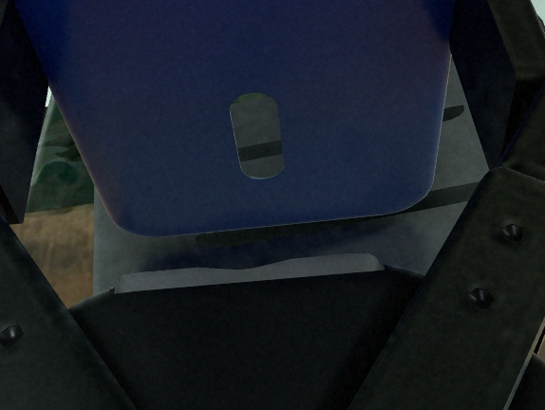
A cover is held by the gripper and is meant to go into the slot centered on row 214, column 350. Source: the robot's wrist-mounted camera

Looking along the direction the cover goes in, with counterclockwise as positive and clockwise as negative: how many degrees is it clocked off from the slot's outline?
-6°
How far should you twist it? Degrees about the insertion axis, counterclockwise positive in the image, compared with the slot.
+6
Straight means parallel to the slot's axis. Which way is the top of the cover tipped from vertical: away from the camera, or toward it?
toward
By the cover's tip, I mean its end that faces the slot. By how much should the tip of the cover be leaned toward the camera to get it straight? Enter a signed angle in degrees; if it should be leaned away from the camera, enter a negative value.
8°
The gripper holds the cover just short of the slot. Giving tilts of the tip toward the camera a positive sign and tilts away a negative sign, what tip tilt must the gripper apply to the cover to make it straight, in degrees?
+8°
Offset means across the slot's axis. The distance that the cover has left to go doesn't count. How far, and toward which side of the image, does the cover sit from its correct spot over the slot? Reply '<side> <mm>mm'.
left 19.8mm
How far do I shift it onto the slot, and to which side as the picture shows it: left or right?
19.8 mm to the right
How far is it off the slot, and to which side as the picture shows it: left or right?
19.8 mm to the left
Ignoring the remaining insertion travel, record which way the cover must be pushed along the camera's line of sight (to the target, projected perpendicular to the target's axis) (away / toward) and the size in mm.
Away, 2.9 mm
